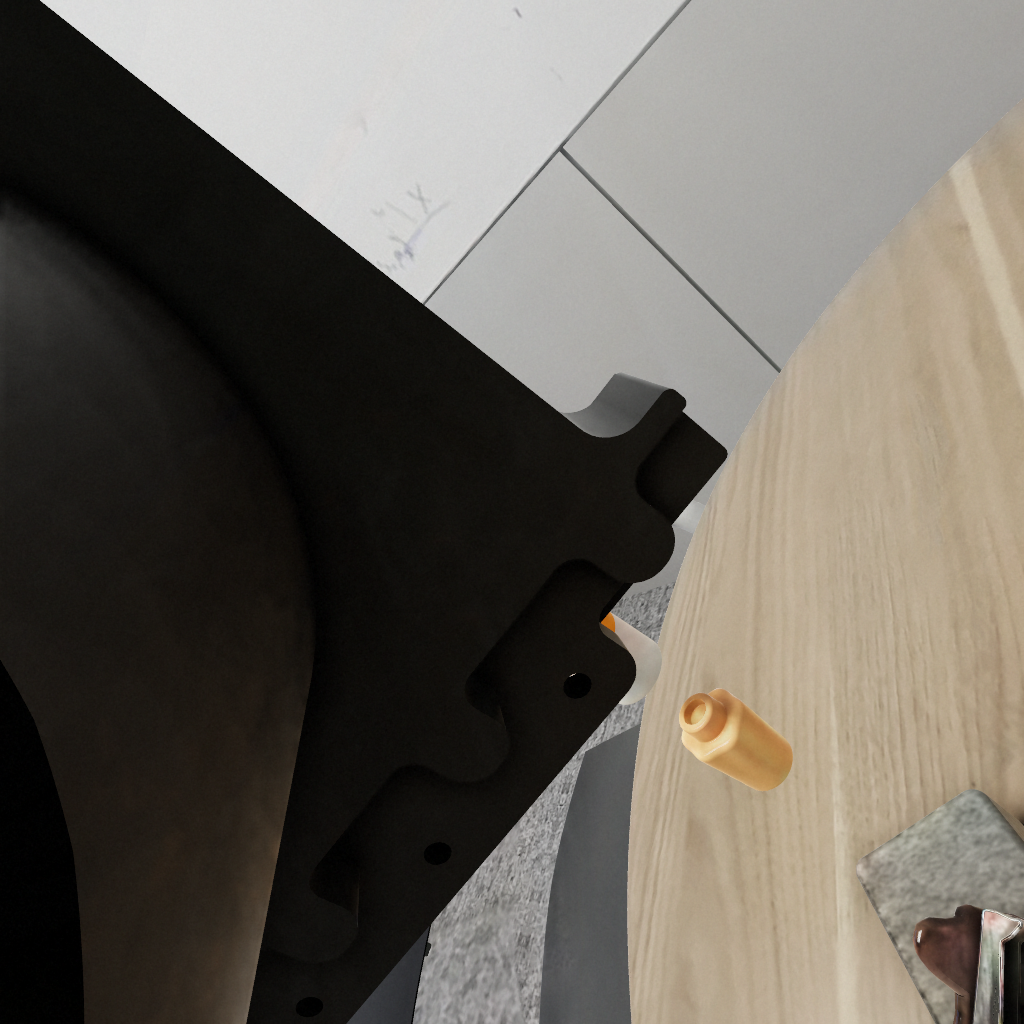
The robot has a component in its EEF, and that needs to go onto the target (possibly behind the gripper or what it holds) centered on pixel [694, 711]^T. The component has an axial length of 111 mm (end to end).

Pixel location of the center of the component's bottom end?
[635, 671]
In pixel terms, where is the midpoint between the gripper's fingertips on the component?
[397, 515]
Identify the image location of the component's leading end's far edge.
[617, 659]
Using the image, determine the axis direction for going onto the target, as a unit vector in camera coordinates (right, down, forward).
[0.76, 0.56, 0.34]
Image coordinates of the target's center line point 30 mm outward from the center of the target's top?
[609, 652]
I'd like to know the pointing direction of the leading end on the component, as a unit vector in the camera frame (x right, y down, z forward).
[0.75, 0.52, 0.40]
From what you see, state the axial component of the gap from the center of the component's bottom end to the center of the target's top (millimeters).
18.2 mm
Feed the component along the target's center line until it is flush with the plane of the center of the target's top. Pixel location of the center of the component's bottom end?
[684, 705]
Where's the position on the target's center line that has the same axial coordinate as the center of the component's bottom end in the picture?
[644, 676]
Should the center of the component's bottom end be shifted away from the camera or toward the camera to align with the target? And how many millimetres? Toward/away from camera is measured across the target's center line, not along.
toward, 4.1 mm
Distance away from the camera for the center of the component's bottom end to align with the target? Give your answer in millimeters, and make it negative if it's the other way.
-4.1
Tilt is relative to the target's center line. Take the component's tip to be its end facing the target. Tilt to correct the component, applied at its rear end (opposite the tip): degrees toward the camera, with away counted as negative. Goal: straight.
-3°
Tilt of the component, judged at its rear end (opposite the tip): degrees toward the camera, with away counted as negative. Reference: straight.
3°
